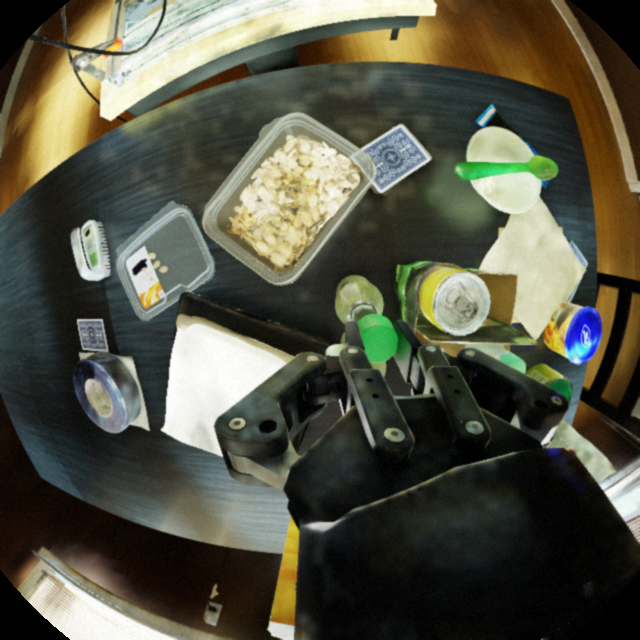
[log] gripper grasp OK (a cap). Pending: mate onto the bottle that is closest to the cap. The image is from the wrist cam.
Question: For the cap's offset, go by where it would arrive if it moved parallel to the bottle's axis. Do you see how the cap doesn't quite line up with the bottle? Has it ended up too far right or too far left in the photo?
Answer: It's ended up too far right.
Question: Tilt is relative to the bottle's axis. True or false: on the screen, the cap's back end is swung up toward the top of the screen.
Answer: False
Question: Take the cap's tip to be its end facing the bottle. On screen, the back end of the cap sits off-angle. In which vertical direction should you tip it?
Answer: Up
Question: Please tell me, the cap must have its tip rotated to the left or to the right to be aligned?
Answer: To the right.
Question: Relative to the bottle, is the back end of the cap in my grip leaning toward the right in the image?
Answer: Yes
